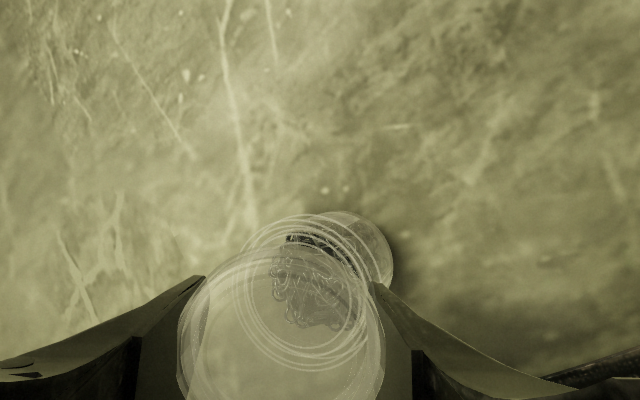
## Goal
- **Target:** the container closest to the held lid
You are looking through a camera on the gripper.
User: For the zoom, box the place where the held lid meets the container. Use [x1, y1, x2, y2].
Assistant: [110, 60, 450, 400]
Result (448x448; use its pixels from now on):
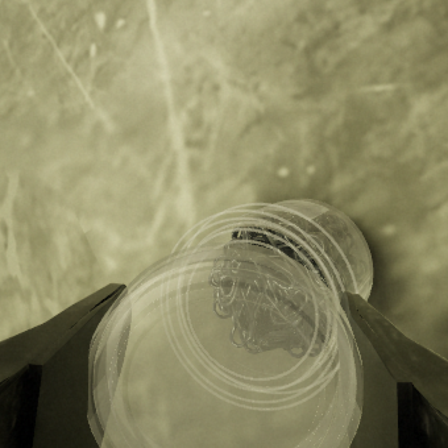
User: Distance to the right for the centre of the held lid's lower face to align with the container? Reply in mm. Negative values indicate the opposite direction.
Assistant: -8.4
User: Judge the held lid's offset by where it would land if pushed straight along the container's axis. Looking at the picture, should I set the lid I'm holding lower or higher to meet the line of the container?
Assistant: higher
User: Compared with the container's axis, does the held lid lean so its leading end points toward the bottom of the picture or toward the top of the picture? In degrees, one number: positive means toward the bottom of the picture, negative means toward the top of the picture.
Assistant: -3
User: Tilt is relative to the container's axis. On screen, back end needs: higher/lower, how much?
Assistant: Higher, 3°
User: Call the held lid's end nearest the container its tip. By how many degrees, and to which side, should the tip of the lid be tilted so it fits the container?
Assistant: 21° to the right
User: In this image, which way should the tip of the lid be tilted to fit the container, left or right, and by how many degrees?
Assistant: Right, 21 degrees
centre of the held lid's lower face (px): (228, 365)
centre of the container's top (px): (248, 311)
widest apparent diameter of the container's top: 173 px
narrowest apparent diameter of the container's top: 148 px
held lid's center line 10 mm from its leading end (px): (224, 388)
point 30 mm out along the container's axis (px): (197, 352)
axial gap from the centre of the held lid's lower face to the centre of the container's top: 30.8 mm
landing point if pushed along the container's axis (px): (275, 320)
